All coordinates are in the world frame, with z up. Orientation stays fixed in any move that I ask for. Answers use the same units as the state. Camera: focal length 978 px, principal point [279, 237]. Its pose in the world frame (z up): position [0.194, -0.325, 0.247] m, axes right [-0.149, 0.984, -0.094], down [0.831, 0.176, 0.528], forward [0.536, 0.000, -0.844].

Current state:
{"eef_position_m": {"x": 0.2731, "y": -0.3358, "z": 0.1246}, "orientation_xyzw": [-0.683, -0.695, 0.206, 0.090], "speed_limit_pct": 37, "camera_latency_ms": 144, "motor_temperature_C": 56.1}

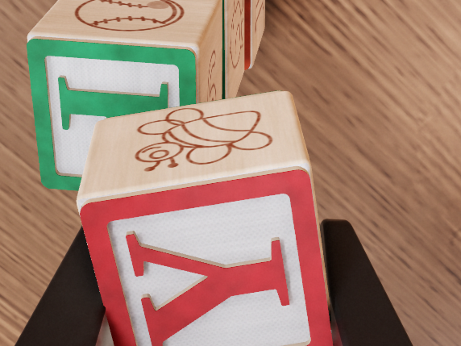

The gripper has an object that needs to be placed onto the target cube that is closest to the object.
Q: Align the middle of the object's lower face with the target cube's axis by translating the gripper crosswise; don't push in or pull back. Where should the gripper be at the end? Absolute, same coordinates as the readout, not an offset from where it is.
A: {"x": 0.2749, "y": -0.3555, "z": 0.1246}

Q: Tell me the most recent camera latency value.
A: 144 ms
